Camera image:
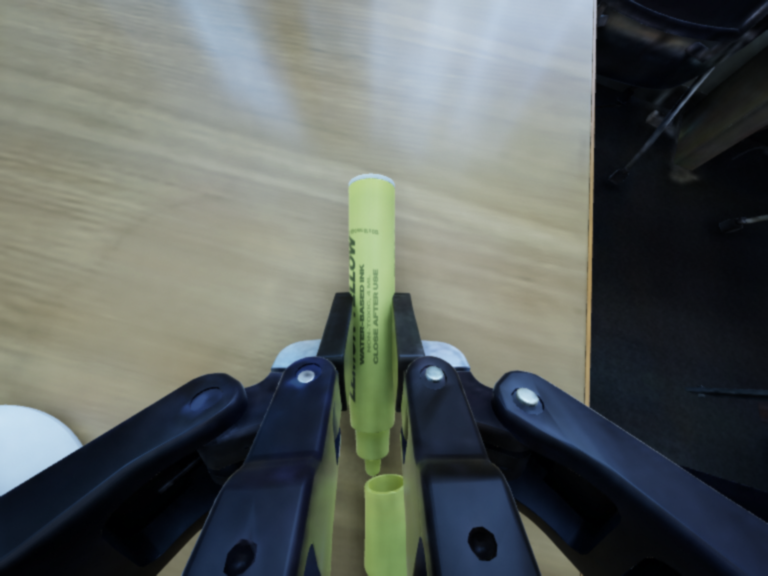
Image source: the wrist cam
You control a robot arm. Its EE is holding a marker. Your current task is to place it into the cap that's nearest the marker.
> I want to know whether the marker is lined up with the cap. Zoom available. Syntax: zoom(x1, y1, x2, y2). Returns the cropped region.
zoom(300, 410, 440, 550)
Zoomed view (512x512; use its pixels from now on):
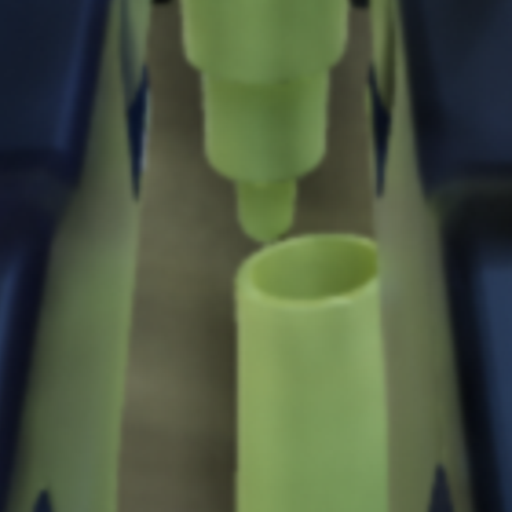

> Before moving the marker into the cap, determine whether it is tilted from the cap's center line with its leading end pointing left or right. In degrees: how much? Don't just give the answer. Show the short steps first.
Leading end at (266, 243)
20 mm back along its center line: (265, 37)
If it were straight, that would be at (252, 24)
The difference has a component of 12.5 px right
At about 9.64 px/mm, that's 12.5 / 9.64 = 1.3 mm
Its tail end leans asin(1.3 / 20) = 4° that way, so its leading end points left
So: 4° left

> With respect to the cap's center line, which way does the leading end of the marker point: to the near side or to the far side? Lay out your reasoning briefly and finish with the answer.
If it were straight, the marker would be seen about 70° from end-on
It's seen about 58° from end-on
Its tail end leans 70 - 58 = 12° to the near side, so its leading end points to the far side
So: Far side

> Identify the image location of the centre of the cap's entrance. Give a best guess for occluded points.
(315, 267)

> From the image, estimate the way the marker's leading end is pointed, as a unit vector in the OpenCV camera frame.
[0.01, 1.00, -0.07]

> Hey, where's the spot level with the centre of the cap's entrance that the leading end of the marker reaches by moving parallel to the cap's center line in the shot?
(267, 272)

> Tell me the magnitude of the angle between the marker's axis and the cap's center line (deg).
13
